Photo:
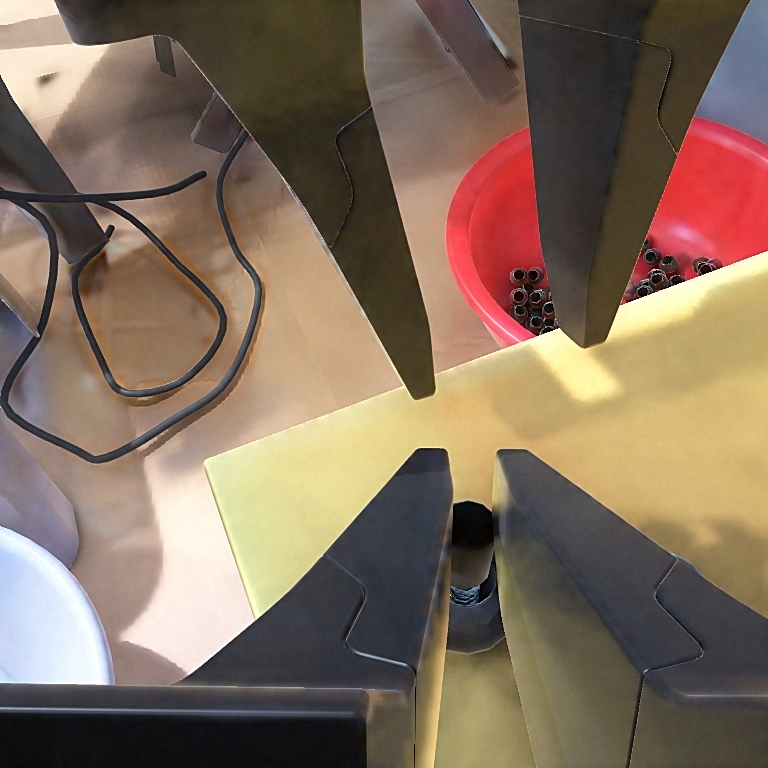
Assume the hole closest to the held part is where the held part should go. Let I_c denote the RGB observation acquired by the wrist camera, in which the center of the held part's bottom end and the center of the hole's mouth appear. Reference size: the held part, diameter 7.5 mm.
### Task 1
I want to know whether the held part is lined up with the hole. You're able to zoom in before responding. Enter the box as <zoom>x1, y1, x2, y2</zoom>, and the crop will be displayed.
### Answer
<zoom>360, 490, 520, 650</zoom>
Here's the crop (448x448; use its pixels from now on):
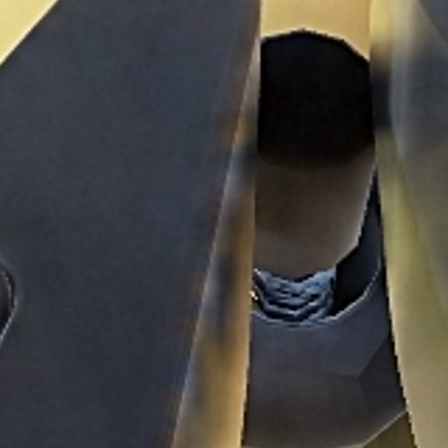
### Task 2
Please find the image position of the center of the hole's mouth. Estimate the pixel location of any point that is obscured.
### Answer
(295, 238)
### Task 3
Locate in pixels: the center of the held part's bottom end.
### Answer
(289, 212)
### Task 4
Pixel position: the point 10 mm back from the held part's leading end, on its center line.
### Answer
(302, 121)
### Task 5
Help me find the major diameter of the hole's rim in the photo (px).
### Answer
172 px
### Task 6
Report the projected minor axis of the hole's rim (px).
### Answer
160 px
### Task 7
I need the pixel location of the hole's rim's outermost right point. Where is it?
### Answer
(382, 246)
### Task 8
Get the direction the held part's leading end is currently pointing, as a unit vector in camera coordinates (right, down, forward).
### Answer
[0.01, 0.61, 0.79]
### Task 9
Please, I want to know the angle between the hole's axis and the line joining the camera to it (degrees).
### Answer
23 deg
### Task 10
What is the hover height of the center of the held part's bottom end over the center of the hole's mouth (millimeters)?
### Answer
4.2 mm
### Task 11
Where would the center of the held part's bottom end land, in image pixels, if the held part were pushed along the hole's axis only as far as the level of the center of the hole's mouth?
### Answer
(287, 244)
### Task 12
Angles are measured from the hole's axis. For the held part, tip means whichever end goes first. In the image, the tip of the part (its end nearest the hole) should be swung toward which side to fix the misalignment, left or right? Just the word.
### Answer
right
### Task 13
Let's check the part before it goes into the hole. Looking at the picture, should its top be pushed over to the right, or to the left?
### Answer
Left
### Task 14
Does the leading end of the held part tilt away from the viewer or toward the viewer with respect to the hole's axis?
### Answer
toward
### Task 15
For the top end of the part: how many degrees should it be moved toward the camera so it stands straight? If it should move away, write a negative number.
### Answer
+2°
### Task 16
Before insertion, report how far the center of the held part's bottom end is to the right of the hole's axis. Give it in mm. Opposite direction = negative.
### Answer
-0.4
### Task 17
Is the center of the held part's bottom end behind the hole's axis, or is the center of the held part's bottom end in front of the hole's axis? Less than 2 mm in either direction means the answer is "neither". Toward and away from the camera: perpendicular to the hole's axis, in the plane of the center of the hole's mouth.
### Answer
neither
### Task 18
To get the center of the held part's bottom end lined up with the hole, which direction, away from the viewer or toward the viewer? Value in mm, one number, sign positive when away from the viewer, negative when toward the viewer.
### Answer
0.4
